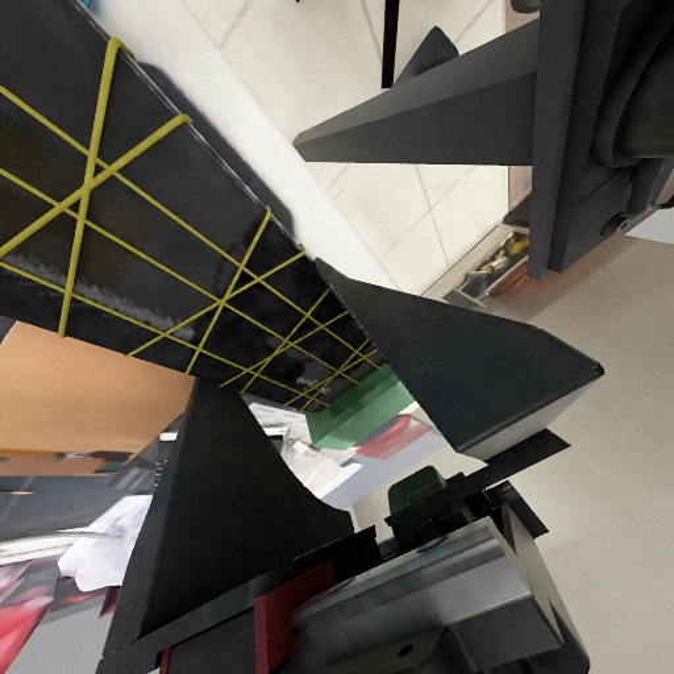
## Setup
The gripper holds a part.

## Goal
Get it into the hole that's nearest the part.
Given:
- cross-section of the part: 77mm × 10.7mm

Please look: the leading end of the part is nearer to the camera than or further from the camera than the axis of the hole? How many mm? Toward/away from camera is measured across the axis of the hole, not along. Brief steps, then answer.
Leading end at (353, 382), hole at (368, 384)
Gap along the axis ≈ 7.6 mm
Pushed straight in, it lands at (358, 386)
Its miss has a component of 7.3 px further from the camera
Scale that way ≈ 1.14 px/mm
Offset = 7.3 / 1.14 = 6.4 mm
Answer: further, 6.4 mm
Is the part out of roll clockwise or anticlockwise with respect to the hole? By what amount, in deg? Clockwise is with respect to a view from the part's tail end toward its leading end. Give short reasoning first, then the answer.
Across its leading end, its midline runs from (322, 406) to (387, 357)
Matched to the hole, that would run from (322, 407) to (387, 356)
So it's rolled about 1° clockwise
Answer: clockwise, 1 deg
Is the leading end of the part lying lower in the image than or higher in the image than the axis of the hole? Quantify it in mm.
lower, 4.9 mm
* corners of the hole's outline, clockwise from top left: (327, 407), (406, 346), (416, 356), (332, 420)
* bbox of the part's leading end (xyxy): [322, 354, 388, 408]
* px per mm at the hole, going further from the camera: 1.2
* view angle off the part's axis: 36 deg
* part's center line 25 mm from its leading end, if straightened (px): (333, 371)
